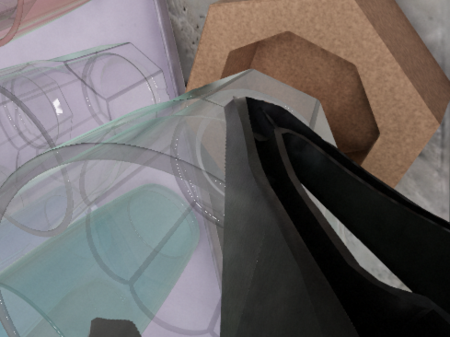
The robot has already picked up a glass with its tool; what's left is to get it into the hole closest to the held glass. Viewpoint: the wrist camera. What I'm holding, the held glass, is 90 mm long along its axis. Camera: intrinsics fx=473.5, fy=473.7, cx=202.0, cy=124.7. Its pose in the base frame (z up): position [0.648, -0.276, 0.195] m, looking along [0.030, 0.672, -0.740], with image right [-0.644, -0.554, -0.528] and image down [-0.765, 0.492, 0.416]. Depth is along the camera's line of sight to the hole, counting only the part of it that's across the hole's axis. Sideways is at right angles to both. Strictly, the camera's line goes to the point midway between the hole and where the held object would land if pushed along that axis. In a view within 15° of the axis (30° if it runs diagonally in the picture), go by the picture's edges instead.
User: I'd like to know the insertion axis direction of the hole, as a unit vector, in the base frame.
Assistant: [0.00, 0.00, -1.00]
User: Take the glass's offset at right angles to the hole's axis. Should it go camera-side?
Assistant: Yes.
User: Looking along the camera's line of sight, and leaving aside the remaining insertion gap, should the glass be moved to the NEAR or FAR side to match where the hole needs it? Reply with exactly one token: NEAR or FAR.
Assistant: NEAR
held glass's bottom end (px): [252, 153]
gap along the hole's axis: 28 mm
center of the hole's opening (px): [288, 118]
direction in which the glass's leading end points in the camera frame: [0.35, -0.35, 0.87]
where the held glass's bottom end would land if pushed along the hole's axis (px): [282, 122]
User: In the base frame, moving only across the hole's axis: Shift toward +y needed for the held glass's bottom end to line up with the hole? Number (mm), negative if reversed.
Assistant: -4
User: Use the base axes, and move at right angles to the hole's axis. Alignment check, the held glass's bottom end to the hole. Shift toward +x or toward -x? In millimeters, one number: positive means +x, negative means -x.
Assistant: 0
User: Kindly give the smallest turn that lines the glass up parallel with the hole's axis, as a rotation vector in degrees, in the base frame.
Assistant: [-13, 4, 0]
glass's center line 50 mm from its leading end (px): [206, 224]
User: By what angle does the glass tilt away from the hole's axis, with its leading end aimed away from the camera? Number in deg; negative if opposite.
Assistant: 12
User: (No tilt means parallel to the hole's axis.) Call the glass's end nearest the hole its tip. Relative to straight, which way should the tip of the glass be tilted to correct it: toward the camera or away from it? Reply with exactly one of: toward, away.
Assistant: toward
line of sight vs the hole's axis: 34 degrees
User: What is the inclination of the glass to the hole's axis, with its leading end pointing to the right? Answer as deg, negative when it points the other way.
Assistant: -5
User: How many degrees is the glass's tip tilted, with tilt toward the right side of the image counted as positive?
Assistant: -5°
